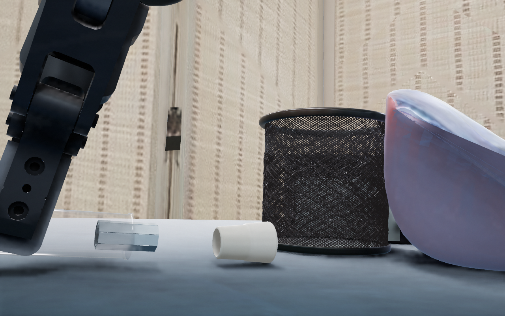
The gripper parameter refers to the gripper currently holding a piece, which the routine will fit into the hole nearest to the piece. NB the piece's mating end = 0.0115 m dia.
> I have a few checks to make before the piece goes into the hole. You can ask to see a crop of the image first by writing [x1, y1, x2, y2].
[30, 66, 280, 316]
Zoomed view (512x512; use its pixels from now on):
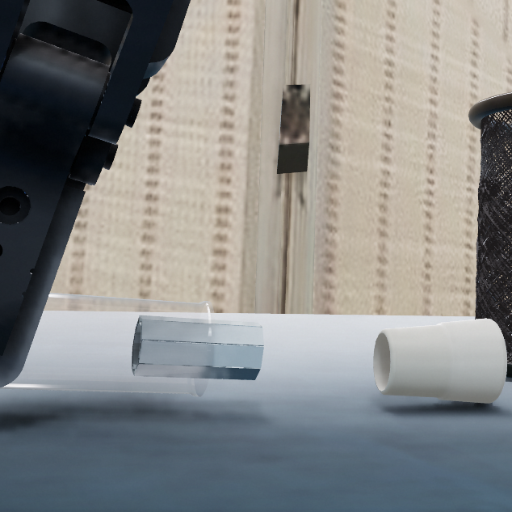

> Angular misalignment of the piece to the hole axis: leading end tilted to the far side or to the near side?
Far side

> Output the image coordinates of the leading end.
(256, 351)

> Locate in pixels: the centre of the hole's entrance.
(381, 361)

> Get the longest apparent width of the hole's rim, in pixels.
58 px

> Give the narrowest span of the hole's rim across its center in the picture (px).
17 px

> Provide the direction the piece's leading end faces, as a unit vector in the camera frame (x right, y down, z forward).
[0.89, 0.13, 0.44]

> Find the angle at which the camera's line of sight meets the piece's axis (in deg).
75.3°

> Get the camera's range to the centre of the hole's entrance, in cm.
20.9 cm

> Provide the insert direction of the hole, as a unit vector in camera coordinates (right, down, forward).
[0.93, 0.06, 0.37]

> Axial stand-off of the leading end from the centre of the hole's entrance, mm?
28.3 mm

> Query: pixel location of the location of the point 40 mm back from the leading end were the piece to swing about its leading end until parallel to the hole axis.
(51, 352)

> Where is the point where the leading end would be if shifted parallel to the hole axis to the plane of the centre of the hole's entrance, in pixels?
(383, 350)

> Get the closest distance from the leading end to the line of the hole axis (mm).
2.7 mm
